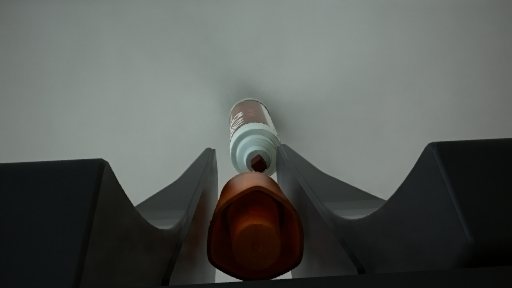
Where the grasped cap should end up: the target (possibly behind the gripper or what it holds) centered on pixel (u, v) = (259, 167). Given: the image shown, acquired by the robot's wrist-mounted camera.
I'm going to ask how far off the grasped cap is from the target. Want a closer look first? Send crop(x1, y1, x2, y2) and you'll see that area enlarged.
crop(190, 160, 310, 280)
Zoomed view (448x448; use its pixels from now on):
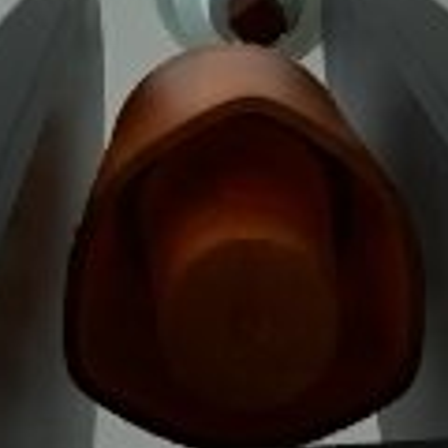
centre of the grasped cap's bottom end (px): x=229, y=158
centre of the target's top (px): x=258, y=26
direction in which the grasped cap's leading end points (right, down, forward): [-0.04, -0.18, 0.98]
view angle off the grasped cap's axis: 17 degrees

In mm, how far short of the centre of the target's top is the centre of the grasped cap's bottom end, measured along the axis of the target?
Unclear when looking along the axis: probably 23 to 40 mm. A look from the side would help.
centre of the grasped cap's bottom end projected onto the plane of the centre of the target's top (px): x=218, y=53

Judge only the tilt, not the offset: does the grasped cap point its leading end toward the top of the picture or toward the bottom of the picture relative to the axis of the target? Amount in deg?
0 degrees

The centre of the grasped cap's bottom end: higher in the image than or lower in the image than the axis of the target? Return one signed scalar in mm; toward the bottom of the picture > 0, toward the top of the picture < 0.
2.1

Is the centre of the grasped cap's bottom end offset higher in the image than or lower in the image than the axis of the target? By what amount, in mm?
2.1 mm lower
